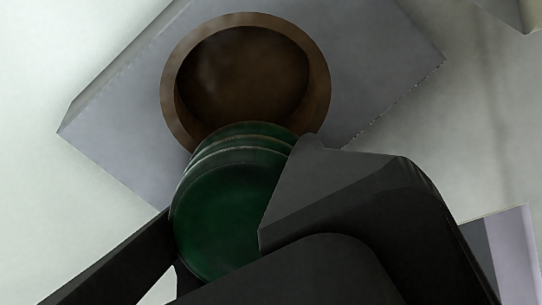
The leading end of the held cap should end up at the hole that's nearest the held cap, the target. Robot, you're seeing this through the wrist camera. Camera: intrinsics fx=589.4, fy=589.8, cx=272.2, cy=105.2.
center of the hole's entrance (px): (246, 95)
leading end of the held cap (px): (254, 183)
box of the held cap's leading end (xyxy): [186, 119, 322, 241]
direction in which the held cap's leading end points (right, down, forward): [0.05, -0.34, 0.94]
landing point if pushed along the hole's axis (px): (252, 168)
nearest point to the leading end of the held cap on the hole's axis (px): (248, 107)
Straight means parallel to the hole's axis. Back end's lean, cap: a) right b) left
b
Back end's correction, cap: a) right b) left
a
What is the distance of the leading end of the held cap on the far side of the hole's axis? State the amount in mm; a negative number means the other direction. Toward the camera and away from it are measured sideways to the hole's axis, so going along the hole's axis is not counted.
21.1
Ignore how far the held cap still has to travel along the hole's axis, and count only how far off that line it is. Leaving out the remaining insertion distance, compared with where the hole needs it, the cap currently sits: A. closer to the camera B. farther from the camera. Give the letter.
B
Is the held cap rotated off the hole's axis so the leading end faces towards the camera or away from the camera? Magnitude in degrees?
away, 6 degrees
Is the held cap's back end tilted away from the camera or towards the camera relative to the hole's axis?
towards
